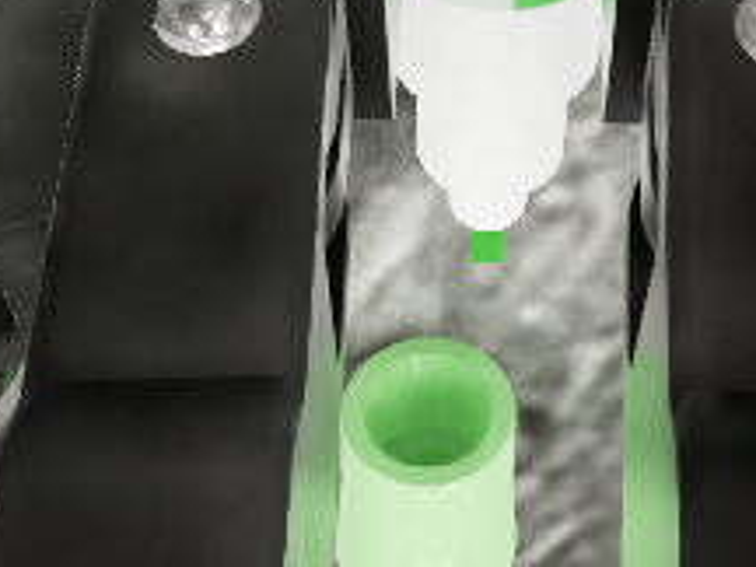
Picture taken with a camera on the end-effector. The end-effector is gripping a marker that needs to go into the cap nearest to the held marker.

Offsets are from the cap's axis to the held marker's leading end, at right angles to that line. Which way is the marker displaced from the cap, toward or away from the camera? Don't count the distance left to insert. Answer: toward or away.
toward
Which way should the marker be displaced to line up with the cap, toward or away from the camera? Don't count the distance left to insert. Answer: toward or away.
away
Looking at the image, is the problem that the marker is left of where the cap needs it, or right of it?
It's right of it.
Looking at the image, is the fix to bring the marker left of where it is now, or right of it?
The fix is to bring it left.
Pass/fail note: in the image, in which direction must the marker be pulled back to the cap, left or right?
Left
